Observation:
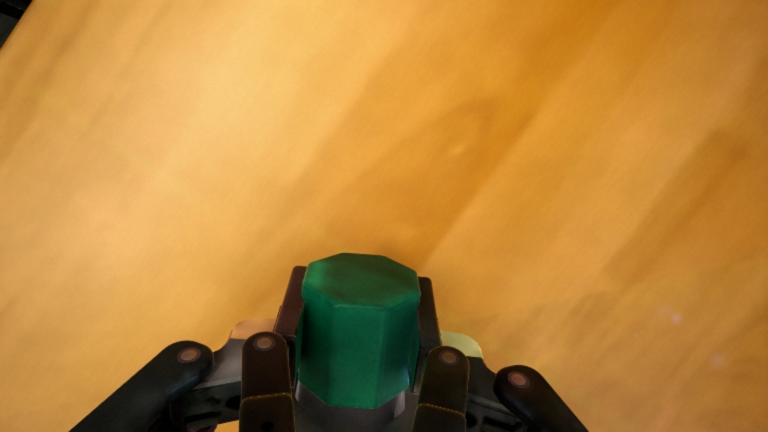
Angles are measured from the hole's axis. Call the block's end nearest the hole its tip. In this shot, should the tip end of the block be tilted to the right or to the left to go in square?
It should be tilted to the left.

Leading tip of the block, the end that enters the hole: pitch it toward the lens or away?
Away

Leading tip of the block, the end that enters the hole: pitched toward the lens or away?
Toward the lens
